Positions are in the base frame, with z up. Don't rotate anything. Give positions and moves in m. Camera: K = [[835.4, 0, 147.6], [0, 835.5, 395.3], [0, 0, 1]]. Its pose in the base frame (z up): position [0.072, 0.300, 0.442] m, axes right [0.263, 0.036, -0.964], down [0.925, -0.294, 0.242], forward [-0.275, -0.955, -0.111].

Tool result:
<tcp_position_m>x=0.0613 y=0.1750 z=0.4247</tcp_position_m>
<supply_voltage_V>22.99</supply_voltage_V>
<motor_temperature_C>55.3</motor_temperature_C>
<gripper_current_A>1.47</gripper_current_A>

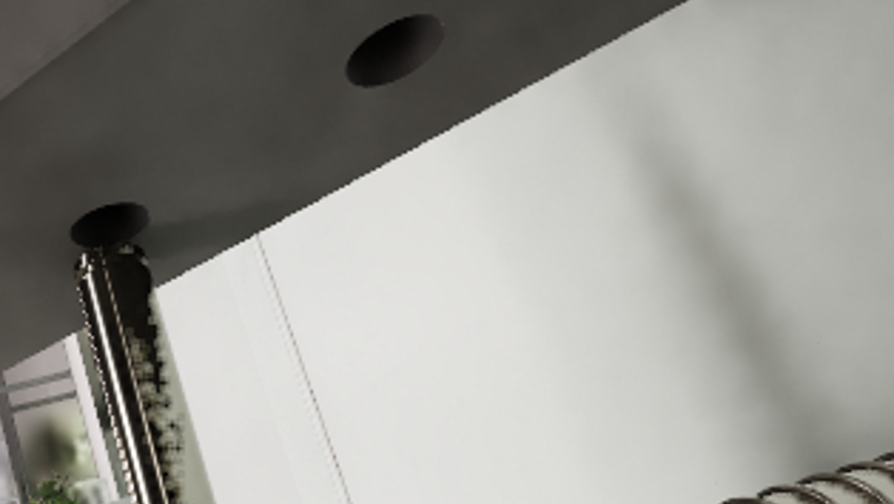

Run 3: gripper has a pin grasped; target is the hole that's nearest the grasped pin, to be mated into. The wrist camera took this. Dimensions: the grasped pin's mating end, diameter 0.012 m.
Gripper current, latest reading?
1.47 A
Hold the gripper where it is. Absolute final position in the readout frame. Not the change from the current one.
x=0.0613 y=0.1750 z=0.4247
